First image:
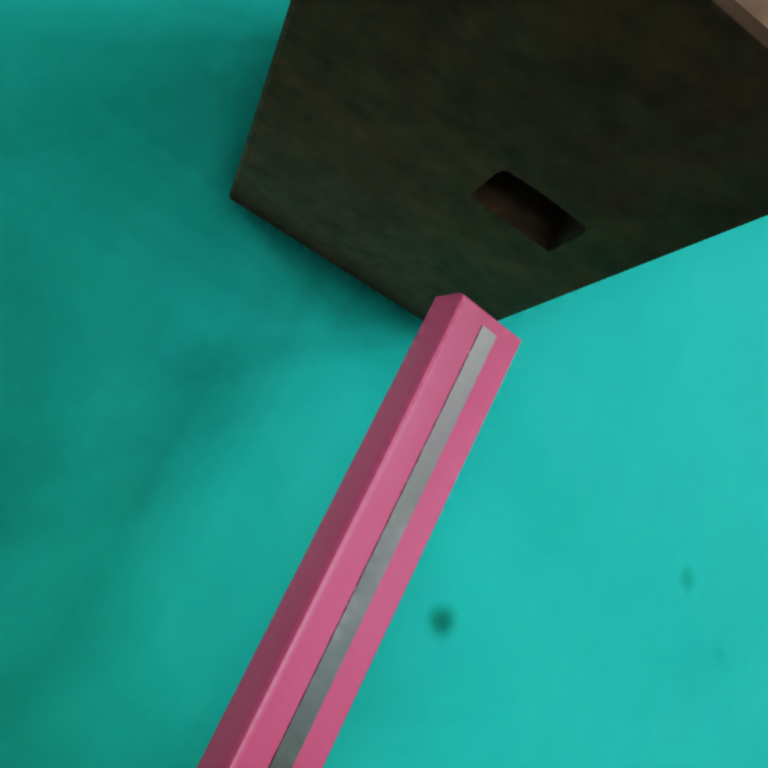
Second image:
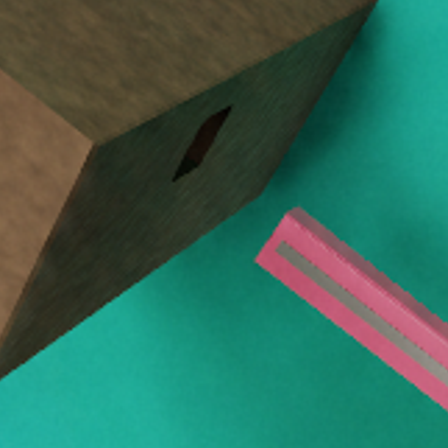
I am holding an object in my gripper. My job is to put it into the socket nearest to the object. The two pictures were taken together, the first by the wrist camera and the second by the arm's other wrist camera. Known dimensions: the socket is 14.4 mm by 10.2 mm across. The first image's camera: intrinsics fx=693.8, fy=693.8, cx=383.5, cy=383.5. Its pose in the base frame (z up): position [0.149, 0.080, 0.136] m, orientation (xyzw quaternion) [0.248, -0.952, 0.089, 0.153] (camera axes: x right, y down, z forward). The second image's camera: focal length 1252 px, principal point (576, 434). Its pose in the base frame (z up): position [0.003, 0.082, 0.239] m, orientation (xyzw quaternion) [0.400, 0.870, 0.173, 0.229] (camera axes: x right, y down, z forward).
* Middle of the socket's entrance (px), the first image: (528, 212)
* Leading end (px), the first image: (480, 318)
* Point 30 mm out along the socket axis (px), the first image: (433, 404)
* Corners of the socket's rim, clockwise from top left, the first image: (468, 195), (504, 166), (591, 229), (549, 251)
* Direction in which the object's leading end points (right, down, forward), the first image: [0.44, -0.87, 0.24]
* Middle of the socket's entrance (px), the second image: (201, 144)
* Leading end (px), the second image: (275, 233)
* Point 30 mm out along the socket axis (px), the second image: (344, 258)
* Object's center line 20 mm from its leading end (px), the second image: (371, 308)
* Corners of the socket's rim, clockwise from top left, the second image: (203, 120), (234, 103), (199, 165), (168, 185)
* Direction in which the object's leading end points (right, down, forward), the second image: [-0.78, -0.61, -0.12]
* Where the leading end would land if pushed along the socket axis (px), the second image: (182, 159)
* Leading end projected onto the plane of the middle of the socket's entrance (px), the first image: (541, 193)

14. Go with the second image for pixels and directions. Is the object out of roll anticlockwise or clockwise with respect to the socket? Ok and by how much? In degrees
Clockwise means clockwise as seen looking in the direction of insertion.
Clockwise, 12 deg

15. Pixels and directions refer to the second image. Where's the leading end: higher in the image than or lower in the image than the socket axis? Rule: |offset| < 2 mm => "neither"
Lower

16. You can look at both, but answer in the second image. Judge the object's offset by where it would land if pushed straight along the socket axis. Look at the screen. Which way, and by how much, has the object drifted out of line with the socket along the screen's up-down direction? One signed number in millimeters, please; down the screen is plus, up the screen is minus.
+3.9 mm

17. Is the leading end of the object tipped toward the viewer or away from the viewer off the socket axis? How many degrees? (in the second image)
0 deg

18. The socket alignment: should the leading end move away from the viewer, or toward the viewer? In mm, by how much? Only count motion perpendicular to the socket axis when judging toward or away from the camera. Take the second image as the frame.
Away, 3.6 mm

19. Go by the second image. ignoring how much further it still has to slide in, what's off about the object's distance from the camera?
it's too close
